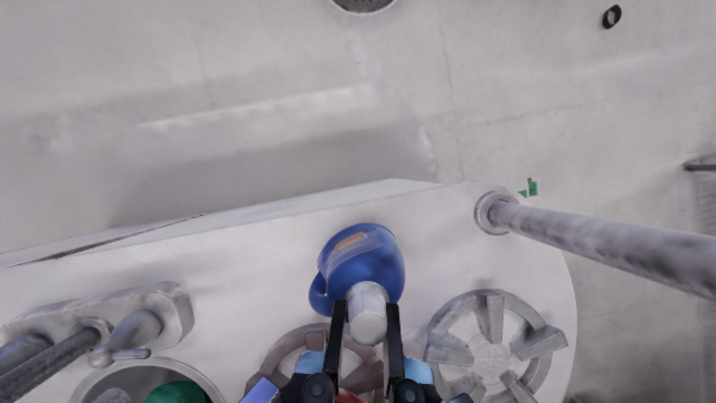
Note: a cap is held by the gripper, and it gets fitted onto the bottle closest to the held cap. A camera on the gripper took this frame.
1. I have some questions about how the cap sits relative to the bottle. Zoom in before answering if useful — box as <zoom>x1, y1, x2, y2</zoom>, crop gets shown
<zoom>320, 230, 440, 350</zoom>
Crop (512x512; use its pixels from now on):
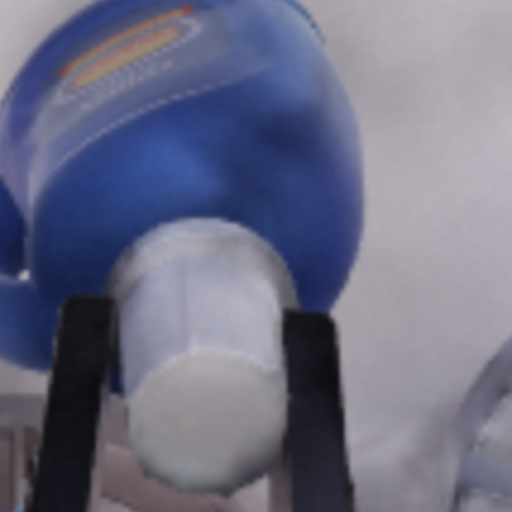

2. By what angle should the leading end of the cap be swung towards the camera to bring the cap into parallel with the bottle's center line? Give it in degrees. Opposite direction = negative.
-5

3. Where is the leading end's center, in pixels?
(199, 305)

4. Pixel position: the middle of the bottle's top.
(198, 293)

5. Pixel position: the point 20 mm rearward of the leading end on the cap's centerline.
(208, 403)

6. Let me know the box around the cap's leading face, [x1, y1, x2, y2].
[101, 216, 296, 391]

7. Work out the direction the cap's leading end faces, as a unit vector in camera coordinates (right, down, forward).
[-0.02, -0.19, 0.98]

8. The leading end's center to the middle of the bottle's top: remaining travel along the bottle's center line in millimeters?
3 mm

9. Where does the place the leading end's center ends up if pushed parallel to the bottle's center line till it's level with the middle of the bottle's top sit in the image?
(197, 295)

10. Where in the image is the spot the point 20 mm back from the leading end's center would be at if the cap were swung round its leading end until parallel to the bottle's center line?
(212, 388)

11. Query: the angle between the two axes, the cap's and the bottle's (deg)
5°
